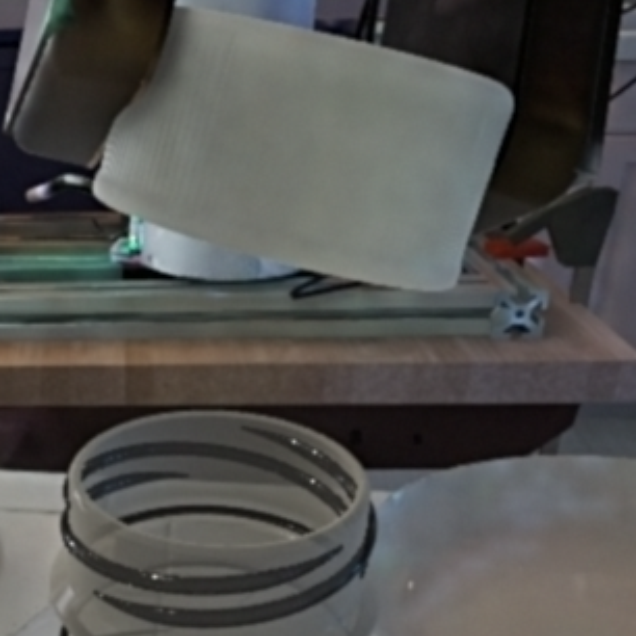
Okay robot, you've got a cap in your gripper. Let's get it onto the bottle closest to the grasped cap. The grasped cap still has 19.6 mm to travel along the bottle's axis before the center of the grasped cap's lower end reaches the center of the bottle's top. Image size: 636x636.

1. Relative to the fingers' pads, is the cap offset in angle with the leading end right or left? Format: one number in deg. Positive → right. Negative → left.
+1

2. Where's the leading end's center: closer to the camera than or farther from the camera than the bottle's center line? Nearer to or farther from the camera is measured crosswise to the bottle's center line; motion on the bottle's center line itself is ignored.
Closer

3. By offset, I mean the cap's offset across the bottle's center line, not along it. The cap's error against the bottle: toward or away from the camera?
Toward
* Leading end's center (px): (269, 236)
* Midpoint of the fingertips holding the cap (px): (274, 173)
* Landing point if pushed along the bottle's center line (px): (253, 479)

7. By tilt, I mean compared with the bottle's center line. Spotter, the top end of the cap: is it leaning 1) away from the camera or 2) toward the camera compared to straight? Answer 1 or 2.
1

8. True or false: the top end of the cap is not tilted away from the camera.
False

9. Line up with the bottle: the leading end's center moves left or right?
Left

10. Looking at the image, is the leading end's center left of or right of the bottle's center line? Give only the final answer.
Right
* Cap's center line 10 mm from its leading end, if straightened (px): (278, 88)
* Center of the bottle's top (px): (216, 470)

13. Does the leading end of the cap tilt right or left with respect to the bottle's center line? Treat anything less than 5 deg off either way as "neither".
Left

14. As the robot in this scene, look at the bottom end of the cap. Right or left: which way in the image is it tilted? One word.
left
